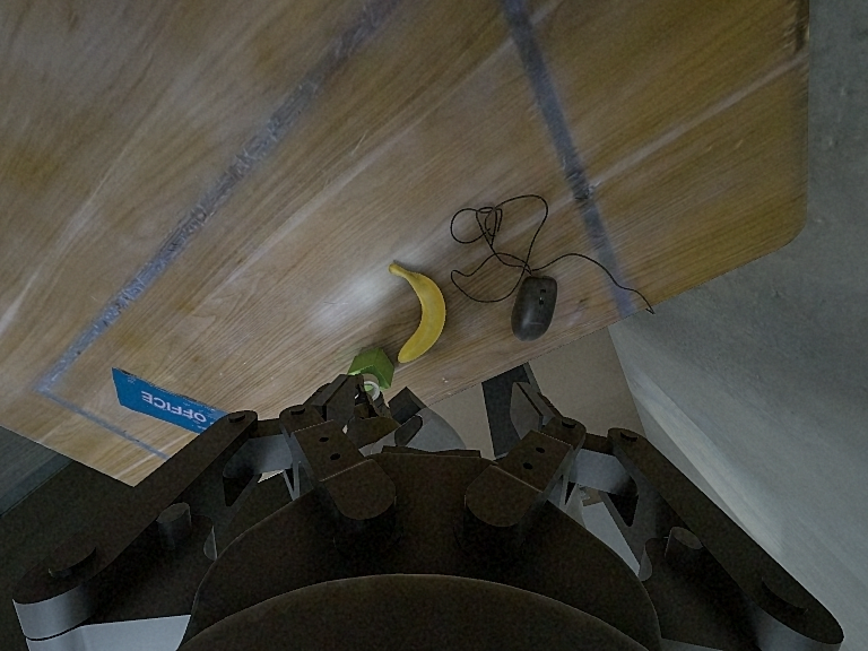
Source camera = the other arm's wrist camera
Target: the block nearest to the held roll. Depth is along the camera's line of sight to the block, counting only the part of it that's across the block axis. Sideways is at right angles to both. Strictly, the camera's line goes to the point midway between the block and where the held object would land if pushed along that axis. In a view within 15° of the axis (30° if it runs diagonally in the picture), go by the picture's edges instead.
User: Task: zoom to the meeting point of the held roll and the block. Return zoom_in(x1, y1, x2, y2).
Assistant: zoom_in(320, 330, 440, 450)
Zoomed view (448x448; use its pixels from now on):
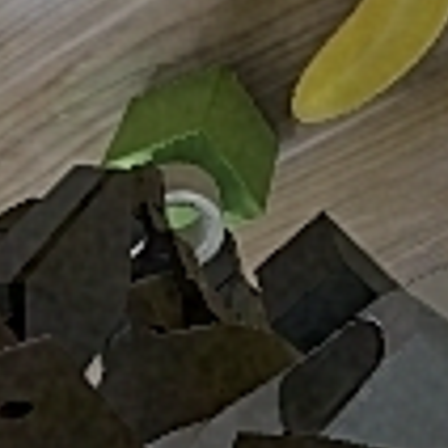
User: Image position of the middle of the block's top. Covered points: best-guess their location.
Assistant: (182, 193)
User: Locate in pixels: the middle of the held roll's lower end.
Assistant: (173, 202)
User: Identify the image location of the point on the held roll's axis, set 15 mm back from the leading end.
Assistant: (174, 222)
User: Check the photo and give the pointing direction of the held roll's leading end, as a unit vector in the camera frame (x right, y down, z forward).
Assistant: [-0.27, -0.36, 0.89]
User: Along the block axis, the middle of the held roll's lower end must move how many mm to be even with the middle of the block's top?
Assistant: Can't tell exactly at this size: about 0 to 26 mm. A closer look would help.
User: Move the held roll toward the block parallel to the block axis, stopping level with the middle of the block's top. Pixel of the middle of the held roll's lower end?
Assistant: (179, 183)
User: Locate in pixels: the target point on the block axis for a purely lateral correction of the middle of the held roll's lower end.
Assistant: (176, 212)
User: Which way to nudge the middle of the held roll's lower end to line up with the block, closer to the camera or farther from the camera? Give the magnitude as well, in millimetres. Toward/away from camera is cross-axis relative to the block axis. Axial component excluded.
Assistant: Unclear from this view: probably between 3 mm farther and 14 mm farther. I'd look again from closer, or from another side.
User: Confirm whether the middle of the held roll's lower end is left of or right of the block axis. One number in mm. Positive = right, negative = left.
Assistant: -2
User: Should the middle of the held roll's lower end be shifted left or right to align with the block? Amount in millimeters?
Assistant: 2 mm right
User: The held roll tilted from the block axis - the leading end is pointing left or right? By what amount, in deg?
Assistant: 12.6° left
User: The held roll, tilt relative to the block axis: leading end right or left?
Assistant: Left
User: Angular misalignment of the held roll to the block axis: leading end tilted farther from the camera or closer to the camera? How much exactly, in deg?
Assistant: 15.1° farther
